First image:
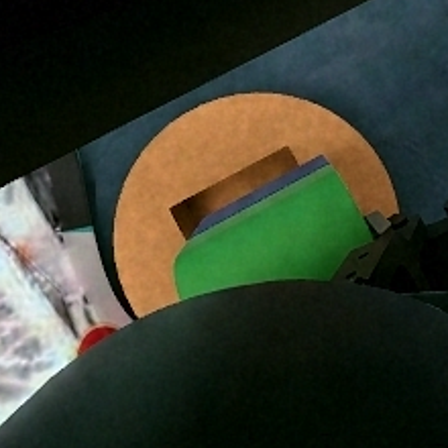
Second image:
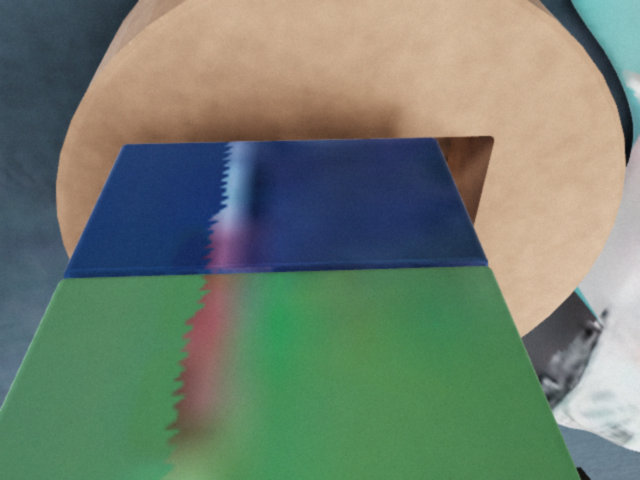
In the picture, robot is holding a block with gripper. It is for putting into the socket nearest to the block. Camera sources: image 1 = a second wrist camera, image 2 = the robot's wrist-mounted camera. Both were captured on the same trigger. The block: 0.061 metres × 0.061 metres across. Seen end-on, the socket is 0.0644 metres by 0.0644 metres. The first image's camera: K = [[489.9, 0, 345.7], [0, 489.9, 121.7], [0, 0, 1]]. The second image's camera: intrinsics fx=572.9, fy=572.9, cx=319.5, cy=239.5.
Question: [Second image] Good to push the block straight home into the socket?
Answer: Not yet. Swing the block's rear end 3.8° away from the camera, pivoting on its leading end. Move the block 13.9 mm right and 9.9 mm away from the camera. Then slide it straight in.
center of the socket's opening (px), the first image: (260, 234)
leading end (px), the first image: (295, 242)
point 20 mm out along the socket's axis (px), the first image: (256, 244)
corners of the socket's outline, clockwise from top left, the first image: (168, 208), (288, 144), (349, 260), (231, 326)
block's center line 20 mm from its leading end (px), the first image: (296, 255)
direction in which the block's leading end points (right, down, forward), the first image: [-0.13, -0.03, 0.99]
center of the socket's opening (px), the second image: (344, 248)
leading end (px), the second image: (286, 258)
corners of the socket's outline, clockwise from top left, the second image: (198, 144), (495, 135), (449, 324), (229, 334)
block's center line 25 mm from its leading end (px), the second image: (286, 343)
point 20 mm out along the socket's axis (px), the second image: (351, 308)
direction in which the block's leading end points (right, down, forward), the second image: [-0.04, -0.62, 0.78]
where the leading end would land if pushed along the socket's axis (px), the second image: (285, 223)
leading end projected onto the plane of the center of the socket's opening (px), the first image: (295, 236)
